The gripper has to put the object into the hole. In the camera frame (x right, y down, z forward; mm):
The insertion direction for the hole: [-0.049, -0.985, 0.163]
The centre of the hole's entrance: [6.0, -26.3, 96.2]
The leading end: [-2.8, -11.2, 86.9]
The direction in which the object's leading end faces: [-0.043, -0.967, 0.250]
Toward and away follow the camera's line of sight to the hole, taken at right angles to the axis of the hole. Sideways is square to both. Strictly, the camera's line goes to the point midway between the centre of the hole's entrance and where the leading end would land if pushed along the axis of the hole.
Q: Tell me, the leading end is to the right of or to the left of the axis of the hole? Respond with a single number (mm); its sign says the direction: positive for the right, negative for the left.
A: -9
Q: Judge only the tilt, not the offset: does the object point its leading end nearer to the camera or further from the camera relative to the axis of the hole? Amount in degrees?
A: further, 5°
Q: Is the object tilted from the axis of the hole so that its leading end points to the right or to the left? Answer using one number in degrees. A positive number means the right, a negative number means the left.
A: 0
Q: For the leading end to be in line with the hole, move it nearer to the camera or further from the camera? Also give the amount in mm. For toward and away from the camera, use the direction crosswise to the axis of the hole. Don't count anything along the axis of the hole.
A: further, 7 mm
